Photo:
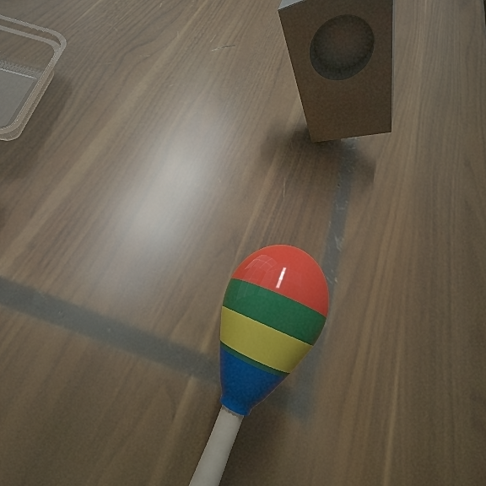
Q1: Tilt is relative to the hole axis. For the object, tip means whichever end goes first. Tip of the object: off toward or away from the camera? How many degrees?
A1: Toward, 12°
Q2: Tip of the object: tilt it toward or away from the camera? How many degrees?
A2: Away, 12°
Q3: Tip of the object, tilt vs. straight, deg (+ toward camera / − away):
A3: 12°
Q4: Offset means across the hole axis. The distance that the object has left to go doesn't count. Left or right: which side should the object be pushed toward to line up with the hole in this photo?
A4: left
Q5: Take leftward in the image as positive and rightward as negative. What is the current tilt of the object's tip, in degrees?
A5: -7°
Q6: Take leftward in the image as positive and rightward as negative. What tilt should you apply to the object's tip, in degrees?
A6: 7°
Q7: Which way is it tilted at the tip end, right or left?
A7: right
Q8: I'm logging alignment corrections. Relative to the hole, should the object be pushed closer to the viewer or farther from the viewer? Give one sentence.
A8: It should be pushed closer to the viewer.
